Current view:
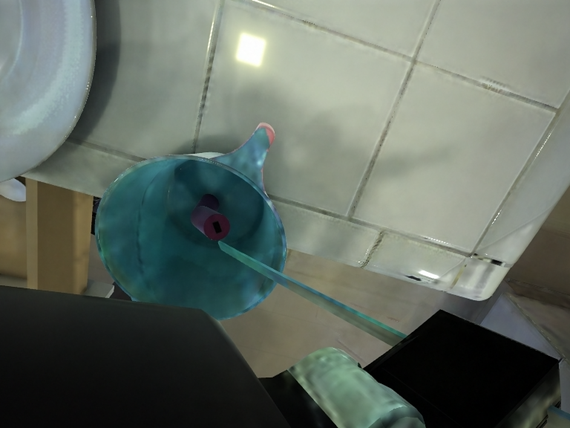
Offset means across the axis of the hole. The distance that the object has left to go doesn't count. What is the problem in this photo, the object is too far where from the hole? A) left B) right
A

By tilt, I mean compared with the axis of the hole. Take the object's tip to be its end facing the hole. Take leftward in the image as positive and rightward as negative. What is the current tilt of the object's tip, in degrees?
6°

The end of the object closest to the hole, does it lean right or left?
It leans left.

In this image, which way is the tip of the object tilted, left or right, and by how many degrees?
Left, 6 degrees

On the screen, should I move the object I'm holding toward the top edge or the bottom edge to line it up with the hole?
top
